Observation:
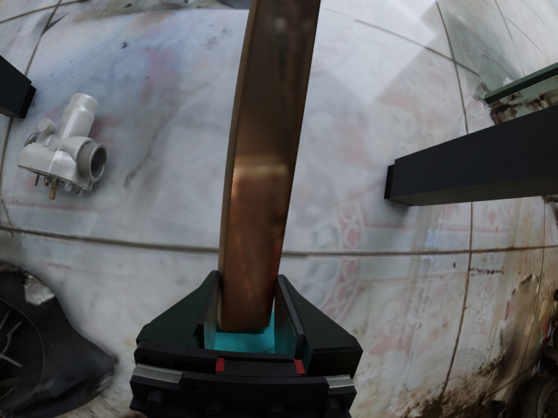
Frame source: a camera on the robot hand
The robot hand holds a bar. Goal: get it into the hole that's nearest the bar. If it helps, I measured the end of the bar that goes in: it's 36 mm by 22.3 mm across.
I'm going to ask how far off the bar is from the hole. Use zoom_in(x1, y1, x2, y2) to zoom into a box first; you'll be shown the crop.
zoom_in(150, 150, 380, 380)
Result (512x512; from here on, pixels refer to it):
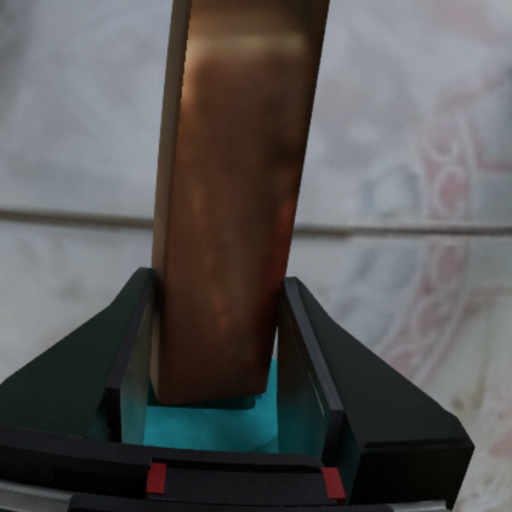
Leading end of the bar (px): [206, 377]
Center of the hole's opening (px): [197, 385]
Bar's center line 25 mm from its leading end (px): [212, 316]
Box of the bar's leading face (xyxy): [145, 351, 269, 405]
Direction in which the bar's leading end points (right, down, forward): [-0.14, 0.95, 0.29]
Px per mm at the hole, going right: 3.1
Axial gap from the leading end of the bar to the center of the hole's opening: 3 mm
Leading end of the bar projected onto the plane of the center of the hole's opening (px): [205, 384]
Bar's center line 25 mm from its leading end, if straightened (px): [212, 315]

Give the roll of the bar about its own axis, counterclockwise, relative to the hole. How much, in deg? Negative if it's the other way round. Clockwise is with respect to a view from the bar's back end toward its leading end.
12

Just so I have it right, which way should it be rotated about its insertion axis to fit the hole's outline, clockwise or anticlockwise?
Clockwise

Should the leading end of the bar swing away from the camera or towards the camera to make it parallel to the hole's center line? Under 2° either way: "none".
none

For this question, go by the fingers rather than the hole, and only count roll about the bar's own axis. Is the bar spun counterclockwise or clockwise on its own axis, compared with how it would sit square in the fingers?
Counterclockwise
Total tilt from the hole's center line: 1°
